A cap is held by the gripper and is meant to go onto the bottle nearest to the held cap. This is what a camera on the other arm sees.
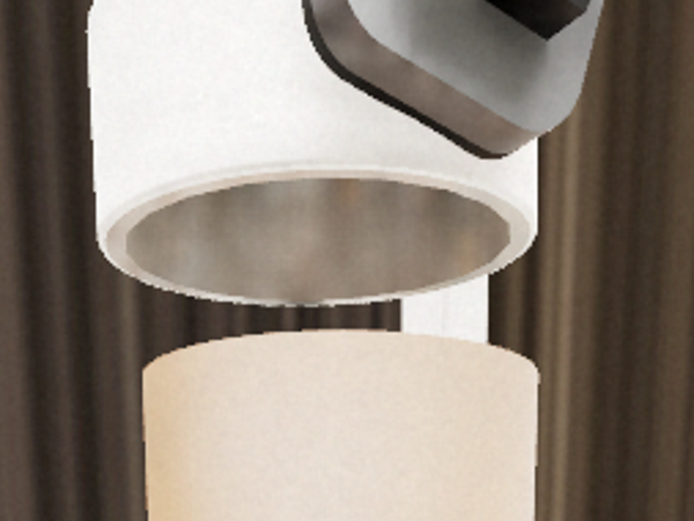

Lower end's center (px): [317, 247]
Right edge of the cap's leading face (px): [535, 241]
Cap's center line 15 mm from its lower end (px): [313, 63]
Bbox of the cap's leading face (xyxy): [100, 166, 536, 306]

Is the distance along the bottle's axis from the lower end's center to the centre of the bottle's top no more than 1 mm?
No
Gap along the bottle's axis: 12.7 mm
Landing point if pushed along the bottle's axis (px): [319, 394]

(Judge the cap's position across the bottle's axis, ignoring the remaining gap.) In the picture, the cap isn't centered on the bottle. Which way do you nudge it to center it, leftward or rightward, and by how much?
Rightward, 2.0 mm

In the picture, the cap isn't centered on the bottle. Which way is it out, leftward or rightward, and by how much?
Leftward, 2.0 mm

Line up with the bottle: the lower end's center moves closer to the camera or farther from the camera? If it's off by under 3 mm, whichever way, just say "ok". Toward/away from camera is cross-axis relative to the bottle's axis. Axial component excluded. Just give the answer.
Closer

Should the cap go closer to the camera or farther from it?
Closer
